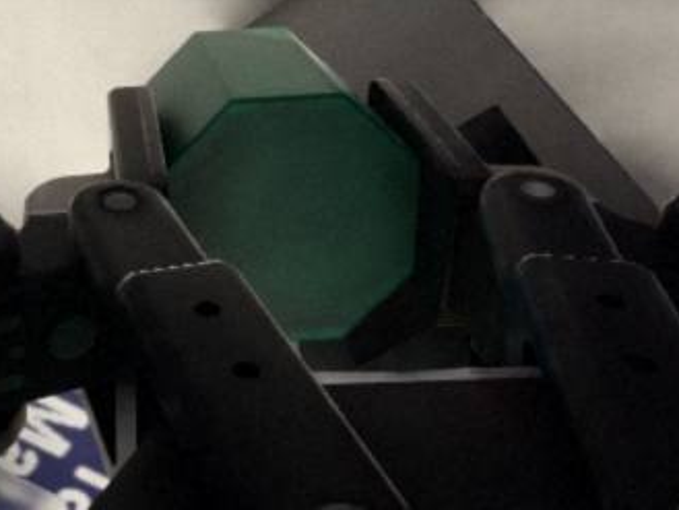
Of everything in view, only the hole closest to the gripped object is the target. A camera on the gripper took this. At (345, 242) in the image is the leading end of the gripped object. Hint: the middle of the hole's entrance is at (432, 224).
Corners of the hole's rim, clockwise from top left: (308, 216), (497, 102), (598, 236), (356, 369)
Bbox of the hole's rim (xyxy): [308, 102, 598, 369]
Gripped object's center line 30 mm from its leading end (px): (209, 125)
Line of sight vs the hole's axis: 54 degrees
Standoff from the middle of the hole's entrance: 9.4 mm
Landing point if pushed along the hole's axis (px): (377, 281)
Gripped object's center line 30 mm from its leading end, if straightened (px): (237, 109)
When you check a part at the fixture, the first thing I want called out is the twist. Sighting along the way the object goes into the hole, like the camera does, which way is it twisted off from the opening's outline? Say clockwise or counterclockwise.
counterclockwise
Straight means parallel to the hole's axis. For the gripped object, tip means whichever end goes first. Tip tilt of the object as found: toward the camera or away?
As found, the tip is tilted 5° toward the camera.
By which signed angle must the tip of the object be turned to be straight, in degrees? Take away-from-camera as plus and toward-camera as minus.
+5°
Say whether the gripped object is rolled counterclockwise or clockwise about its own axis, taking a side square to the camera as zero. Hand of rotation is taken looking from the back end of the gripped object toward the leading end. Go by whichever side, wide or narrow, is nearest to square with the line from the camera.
Clockwise
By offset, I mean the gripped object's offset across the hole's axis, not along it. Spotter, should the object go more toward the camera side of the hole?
No
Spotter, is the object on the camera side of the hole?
Yes
